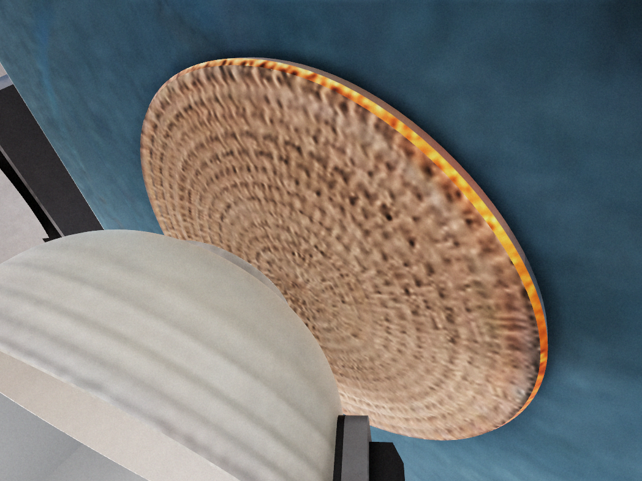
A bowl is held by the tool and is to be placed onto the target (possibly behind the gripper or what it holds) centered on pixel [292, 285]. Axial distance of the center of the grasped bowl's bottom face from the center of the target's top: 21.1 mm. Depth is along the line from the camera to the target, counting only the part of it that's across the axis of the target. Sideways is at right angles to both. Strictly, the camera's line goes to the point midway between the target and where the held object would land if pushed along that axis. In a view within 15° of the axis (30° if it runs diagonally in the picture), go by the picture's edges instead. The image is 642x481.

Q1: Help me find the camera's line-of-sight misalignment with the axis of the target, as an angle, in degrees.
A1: 60°

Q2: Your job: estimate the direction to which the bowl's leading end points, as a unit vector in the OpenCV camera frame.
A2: [0.42, -0.75, 0.51]

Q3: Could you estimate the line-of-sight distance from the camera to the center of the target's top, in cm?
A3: 15.4 cm

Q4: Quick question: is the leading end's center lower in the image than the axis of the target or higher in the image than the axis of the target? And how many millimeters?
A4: higher, 15 mm

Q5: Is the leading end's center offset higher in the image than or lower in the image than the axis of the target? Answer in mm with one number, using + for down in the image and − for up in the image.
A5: -15

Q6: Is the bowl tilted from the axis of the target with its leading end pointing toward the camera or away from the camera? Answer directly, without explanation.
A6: away

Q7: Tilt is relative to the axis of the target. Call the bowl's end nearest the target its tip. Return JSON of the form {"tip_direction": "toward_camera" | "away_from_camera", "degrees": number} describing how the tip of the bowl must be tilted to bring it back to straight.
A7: {"tip_direction": "toward_camera", "degrees": 5}

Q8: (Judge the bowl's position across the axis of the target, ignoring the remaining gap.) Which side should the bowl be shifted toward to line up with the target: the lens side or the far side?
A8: the lens side

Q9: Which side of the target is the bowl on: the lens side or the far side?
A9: the far side

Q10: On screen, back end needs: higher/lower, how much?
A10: Higher, 14°

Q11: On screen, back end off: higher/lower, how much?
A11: Lower, 14°

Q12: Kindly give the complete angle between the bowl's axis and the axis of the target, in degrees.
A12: 15°
